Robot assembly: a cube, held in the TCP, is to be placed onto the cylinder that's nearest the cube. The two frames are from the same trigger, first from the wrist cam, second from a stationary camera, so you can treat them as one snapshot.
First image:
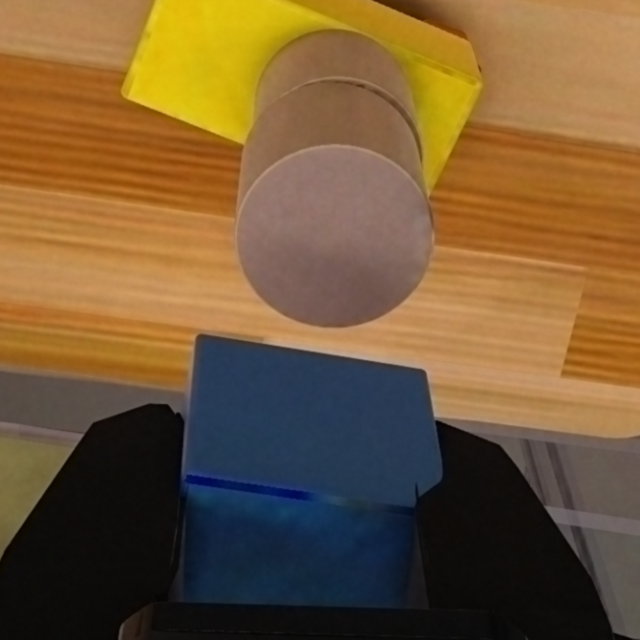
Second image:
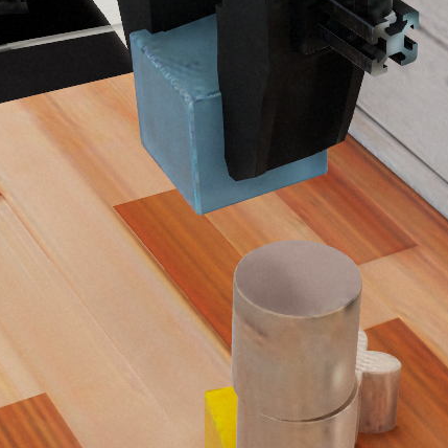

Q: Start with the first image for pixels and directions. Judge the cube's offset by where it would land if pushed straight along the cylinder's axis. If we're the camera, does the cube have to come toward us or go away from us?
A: toward us
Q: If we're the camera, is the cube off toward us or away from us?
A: away from us
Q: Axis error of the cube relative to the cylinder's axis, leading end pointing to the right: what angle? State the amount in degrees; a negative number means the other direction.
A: 0
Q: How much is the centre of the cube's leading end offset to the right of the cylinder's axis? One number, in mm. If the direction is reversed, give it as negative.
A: -6.8
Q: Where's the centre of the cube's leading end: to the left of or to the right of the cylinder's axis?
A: left
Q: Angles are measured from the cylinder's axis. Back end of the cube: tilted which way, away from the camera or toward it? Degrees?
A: Away from the camera, 5°
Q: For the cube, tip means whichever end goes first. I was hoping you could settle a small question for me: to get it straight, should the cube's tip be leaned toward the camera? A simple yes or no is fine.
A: No
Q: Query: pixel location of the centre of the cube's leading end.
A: (289, 446)
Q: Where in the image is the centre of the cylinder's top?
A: (334, 240)
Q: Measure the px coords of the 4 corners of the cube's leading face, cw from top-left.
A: (196, 328), (427, 367), (373, 552), (158, 520)
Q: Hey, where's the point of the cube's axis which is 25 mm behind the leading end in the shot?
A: (289, 578)
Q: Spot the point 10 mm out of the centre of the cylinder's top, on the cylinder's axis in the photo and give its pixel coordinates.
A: (336, 269)
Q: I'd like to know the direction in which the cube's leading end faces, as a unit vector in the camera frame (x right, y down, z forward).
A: [-0.04, -0.51, 0.86]
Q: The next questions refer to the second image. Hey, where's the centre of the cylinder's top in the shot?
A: (298, 276)
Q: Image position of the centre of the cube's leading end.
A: (233, 159)
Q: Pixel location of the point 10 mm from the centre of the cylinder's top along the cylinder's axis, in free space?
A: (300, 240)
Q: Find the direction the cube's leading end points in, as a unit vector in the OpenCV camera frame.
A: [0.00, 0.81, 0.58]
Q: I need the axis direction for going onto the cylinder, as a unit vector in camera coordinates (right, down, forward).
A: [-0.06, 0.85, 0.53]
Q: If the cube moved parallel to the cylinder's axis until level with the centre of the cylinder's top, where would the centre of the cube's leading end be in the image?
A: (230, 285)
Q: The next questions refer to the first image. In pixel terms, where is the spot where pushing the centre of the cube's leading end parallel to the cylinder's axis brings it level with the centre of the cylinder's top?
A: (290, 328)
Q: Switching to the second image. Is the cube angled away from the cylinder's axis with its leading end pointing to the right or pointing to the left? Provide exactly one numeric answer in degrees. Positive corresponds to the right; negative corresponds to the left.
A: 3
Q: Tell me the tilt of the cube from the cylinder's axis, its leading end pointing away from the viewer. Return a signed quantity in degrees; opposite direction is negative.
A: 3
